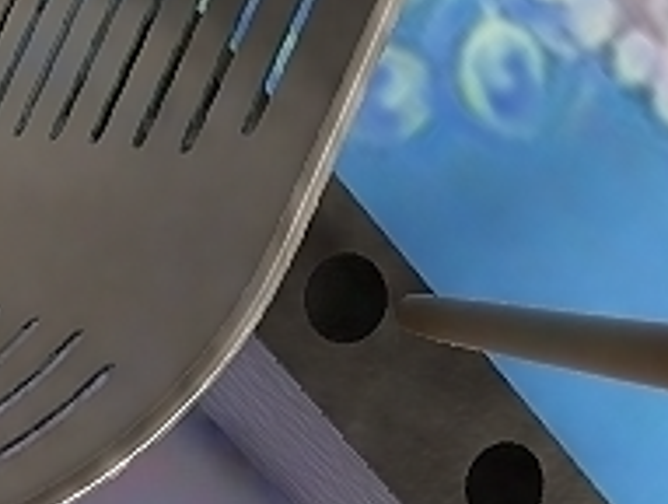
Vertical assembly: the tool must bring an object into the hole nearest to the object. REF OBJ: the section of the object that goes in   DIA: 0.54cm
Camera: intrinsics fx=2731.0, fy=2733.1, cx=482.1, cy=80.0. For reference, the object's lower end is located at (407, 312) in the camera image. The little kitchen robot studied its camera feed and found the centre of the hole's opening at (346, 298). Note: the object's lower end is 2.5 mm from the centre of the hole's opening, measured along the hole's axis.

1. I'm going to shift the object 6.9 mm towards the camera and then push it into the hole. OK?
Not yet. Swing the object's rear end 8.9° away from the camera, pivoting on its leading end. Then make that move, and guide it straight in.
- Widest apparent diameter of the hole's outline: 92 px
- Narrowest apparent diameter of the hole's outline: 83 px
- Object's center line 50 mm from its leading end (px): (551, 334)
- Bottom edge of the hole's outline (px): (339, 343)
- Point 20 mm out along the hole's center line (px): (420, 309)
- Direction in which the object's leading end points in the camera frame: [-0.31, 0.04, 0.95]
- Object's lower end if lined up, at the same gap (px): (354, 299)
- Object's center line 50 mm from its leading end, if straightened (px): (621, 345)
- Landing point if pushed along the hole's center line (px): (398, 311)
